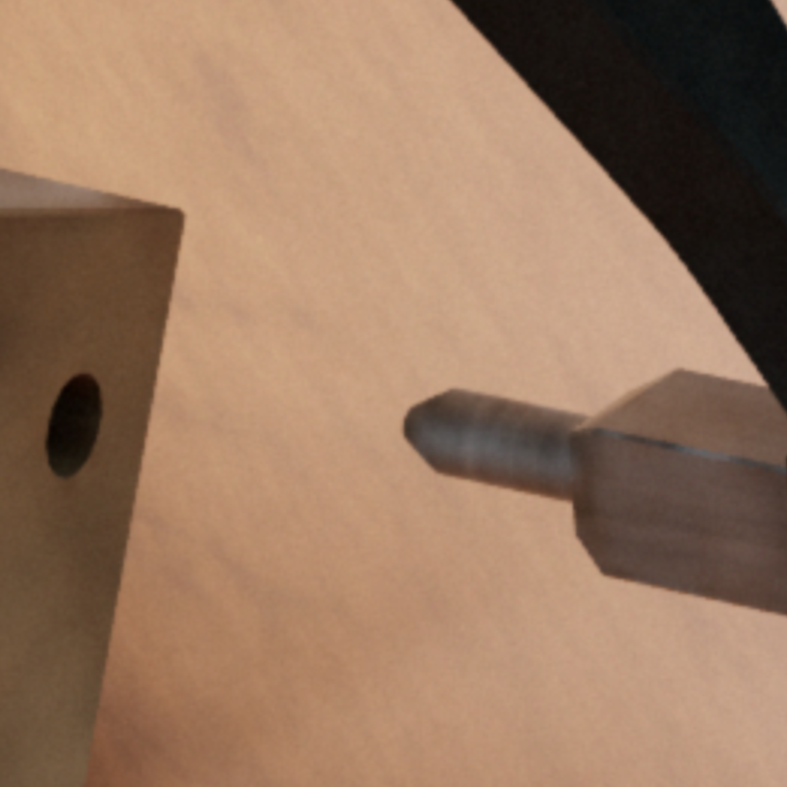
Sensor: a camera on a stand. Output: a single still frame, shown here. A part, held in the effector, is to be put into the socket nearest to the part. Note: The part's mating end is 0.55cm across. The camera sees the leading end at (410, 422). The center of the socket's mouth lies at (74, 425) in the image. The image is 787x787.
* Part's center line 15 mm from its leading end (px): (613, 466)
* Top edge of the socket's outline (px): (86, 372)
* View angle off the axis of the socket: 62.1 degrees
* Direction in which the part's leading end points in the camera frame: [-0.78, -0.18, 0.59]
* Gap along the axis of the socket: 22.1 mm
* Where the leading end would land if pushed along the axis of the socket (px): (103, 349)
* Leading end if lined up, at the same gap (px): (381, 499)
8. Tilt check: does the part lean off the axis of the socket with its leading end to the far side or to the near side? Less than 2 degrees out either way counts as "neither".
Far side
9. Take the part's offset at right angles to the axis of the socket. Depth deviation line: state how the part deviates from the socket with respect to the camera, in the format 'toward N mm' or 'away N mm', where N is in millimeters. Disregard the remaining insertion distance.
away 1.4 mm
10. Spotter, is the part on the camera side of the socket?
No
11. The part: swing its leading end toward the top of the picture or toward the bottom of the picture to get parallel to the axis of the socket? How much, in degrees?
1.1 degrees up
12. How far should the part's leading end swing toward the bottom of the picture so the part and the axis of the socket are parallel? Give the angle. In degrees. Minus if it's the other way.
-1.1
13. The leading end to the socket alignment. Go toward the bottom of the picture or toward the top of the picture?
Down
